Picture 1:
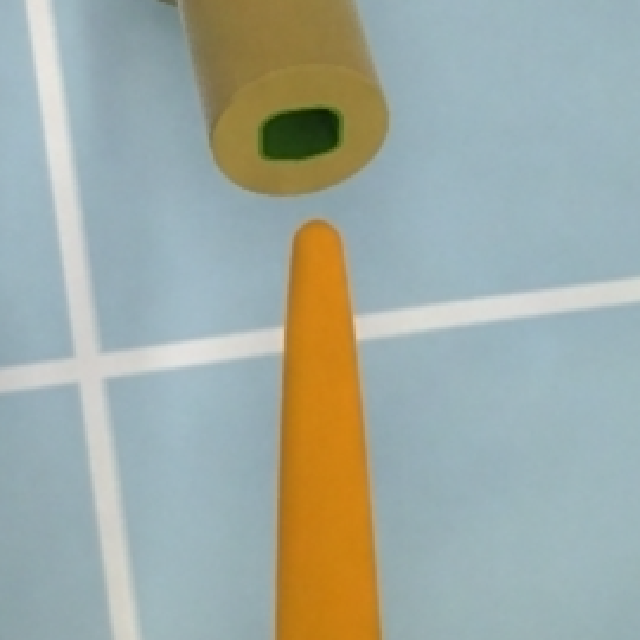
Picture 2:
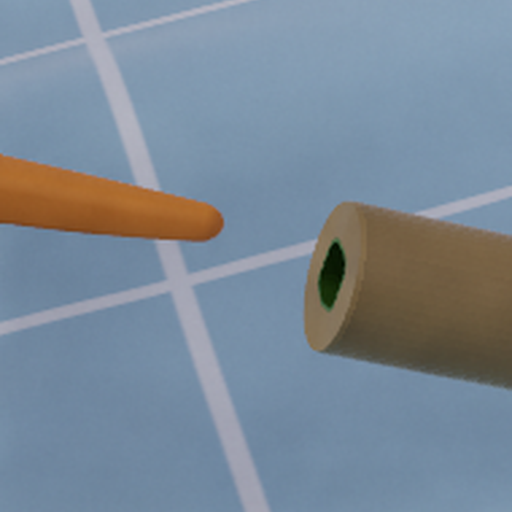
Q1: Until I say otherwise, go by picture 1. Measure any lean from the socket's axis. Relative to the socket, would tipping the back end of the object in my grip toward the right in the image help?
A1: Yes
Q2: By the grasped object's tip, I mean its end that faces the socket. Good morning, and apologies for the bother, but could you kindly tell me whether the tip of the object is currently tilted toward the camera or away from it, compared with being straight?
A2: Toward
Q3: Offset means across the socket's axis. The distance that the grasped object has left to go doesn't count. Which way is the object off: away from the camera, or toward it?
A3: toward
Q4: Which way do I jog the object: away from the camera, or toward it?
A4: away
